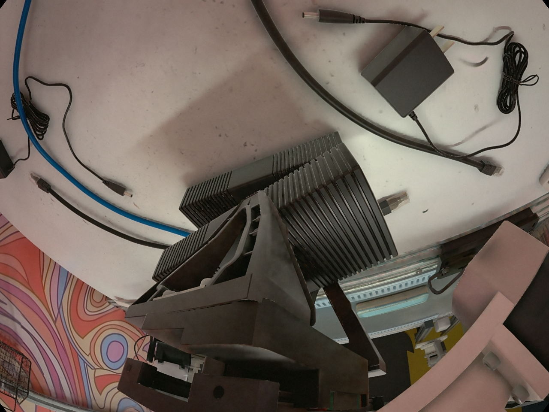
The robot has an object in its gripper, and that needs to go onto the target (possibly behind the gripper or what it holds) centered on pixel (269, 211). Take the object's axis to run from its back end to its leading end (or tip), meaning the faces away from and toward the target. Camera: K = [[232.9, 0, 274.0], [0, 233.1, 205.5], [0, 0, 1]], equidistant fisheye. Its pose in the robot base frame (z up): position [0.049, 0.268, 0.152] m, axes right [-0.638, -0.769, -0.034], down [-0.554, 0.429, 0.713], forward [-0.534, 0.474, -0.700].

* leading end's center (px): [266, 241]
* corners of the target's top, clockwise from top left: [177, 208], [346, 148], [363, 214], [221, 251]
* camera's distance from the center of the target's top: 18.4 cm
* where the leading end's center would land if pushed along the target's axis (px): [269, 199]
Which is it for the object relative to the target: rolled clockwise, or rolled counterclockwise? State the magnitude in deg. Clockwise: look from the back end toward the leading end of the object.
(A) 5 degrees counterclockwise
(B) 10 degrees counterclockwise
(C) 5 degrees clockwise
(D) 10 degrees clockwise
B
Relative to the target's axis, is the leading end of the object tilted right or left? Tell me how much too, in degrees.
1 degree left
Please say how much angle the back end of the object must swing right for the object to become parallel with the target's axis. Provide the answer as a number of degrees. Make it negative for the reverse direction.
-1
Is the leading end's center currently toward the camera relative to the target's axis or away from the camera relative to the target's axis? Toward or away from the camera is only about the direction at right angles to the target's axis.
toward
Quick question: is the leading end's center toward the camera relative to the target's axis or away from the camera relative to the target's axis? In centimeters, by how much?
1.36 cm toward
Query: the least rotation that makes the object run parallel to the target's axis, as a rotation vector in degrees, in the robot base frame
[-7, -7, 0]
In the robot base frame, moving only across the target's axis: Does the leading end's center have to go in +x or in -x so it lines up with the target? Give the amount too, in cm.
1.01 cm -x
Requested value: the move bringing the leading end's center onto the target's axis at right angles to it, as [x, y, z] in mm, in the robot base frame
[-10.1, 9.1, 0.0]
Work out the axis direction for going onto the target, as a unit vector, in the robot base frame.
[0.00, 0.00, -1.00]
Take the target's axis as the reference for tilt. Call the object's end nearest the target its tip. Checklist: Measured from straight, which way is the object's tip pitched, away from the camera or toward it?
The tip is pitched 10° away from the camera.
